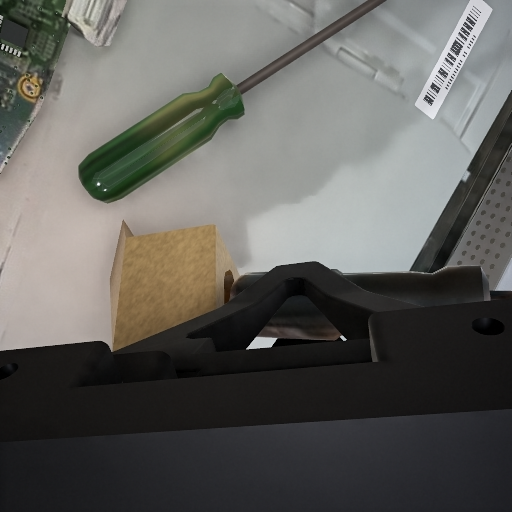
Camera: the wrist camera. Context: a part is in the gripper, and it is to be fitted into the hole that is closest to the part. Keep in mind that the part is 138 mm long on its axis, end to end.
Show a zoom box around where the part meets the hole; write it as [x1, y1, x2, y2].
[200, 150, 510, 460]
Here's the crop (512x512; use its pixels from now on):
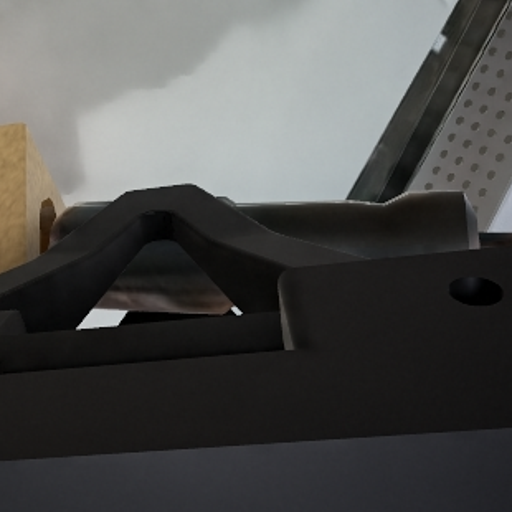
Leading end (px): (59, 253)
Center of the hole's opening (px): (53, 256)
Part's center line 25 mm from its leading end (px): (180, 252)
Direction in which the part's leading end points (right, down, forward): [-0.94, 0.04, 0.34]
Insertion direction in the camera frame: [-0.98, 0.14, 0.14]
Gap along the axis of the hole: 2.3 mm
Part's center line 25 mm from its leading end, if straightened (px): (182, 237)
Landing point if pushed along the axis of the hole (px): (48, 254)

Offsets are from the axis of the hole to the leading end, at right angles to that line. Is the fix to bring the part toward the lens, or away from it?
Away from the lens, 4.2 mm.

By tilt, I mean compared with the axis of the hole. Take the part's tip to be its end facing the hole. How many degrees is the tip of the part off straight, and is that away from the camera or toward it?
11.5°, away from the camera
